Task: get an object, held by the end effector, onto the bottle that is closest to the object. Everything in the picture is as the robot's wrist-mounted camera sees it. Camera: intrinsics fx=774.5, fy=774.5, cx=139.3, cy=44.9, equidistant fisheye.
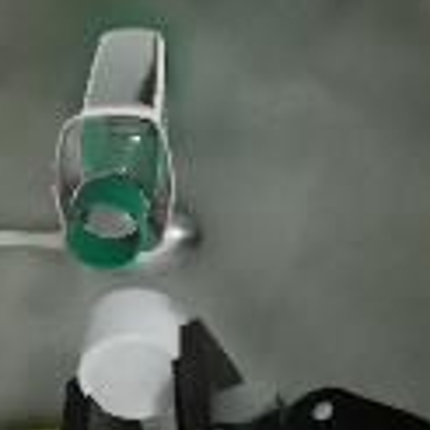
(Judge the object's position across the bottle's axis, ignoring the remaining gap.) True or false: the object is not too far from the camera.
False
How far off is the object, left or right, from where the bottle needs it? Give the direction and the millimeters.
11.0 mm right
